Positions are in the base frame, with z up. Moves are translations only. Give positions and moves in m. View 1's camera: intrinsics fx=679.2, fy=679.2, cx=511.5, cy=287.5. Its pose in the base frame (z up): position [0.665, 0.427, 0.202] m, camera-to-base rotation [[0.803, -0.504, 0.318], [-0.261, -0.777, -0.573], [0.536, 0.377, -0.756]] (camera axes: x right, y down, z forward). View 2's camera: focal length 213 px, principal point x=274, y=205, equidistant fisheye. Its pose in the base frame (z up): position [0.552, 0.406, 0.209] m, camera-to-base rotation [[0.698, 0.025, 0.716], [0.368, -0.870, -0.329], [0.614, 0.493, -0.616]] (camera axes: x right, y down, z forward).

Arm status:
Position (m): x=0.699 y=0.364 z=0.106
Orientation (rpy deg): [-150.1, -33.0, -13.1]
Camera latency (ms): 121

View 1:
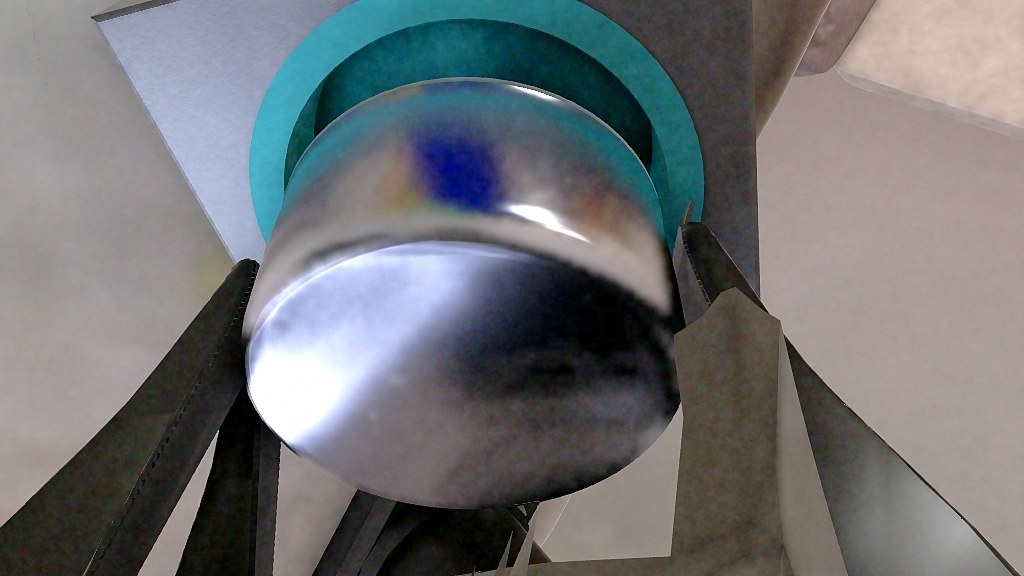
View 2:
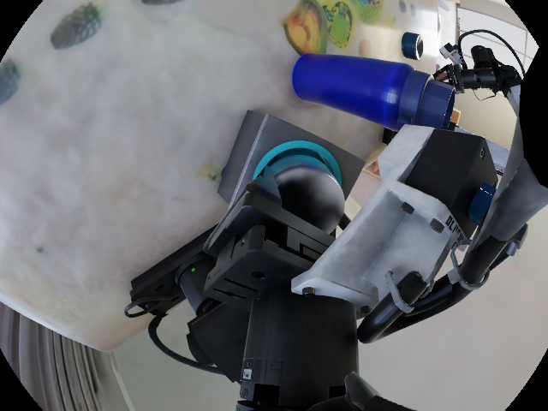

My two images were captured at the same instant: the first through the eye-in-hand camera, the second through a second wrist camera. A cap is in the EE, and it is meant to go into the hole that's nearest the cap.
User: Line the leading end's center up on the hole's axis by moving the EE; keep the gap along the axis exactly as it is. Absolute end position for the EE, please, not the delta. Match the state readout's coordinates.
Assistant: x=0.700 y=0.368 z=0.107
